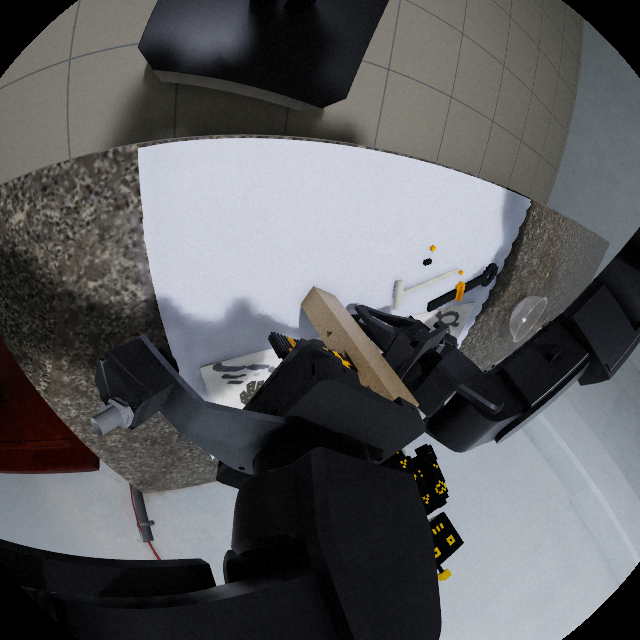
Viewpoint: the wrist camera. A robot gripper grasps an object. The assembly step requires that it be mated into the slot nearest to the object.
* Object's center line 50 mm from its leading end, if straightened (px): (302, 355)

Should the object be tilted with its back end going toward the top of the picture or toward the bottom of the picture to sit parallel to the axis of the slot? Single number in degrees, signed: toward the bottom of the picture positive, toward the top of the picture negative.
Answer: 3

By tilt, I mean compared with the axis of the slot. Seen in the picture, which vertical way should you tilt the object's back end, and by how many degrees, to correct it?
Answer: Down, 3°
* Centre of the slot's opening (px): (348, 364)

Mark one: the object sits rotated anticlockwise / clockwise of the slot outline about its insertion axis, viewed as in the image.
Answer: anticlockwise

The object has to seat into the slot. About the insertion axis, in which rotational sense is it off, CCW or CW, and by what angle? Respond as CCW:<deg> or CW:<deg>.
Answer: CCW:7
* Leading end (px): (346, 364)
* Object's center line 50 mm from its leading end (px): (303, 352)
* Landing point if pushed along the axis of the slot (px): (348, 364)

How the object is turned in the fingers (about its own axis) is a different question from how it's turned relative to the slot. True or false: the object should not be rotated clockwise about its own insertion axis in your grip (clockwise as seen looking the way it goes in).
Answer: False

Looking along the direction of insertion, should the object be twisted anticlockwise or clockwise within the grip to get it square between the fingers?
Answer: clockwise
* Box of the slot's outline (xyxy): [339, 350, 358, 377]
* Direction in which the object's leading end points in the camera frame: [0.70, 0.29, 0.65]

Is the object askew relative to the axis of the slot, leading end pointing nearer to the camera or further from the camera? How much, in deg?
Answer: Further, 1°
